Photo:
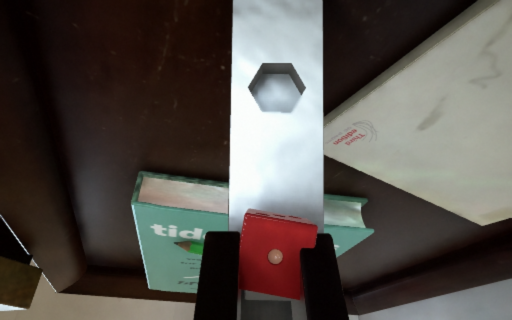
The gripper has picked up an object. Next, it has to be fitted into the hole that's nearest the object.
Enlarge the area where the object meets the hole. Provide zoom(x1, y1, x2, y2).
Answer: zoom(160, 110, 370, 320)
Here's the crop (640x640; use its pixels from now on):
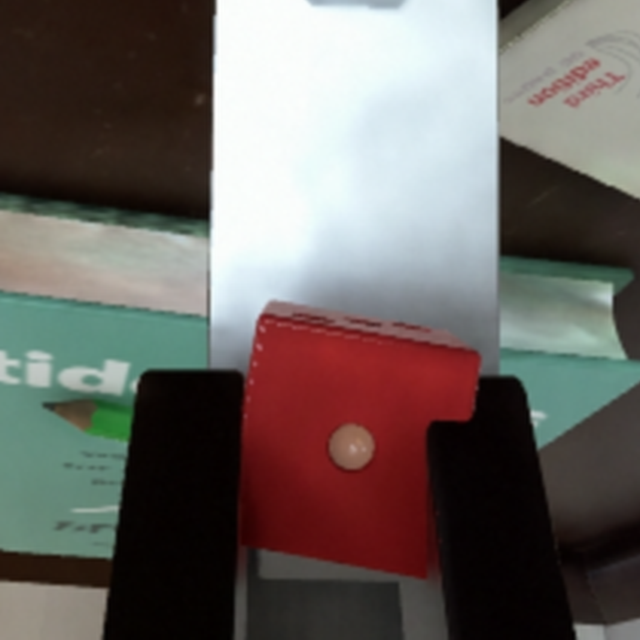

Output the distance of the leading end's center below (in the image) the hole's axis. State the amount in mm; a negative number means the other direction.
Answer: -7.6

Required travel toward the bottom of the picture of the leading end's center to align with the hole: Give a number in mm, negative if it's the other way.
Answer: 7.6

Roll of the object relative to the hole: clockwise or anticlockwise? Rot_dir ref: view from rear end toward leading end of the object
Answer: clockwise

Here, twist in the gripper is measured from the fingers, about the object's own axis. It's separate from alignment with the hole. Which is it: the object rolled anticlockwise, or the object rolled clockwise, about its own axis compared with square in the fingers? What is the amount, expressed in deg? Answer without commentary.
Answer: 10 degrees clockwise

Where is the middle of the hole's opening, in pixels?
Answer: x=351, y=484

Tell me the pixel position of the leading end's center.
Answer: x=343, y=408

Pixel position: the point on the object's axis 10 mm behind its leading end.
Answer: x=348, y=433

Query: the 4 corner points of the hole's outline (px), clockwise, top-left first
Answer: x=260, y=388, x=445, y=390, x=445, y=582, x=257, y=578

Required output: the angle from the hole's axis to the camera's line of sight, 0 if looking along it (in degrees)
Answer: 13

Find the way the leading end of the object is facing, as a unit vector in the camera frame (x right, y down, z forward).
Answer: [0.01, 0.08, 1.00]

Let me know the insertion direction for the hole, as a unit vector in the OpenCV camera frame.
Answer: [0.01, 0.09, 1.00]

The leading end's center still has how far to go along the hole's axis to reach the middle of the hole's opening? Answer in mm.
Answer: Hard to tell when looking along the axis: probably 0 to 10 mm. A side view would settle it.

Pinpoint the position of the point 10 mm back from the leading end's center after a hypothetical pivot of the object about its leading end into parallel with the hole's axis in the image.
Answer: x=348, y=432

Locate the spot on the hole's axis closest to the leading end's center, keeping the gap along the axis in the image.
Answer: x=356, y=508

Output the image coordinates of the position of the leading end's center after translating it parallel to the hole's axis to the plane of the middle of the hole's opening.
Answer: x=340, y=393
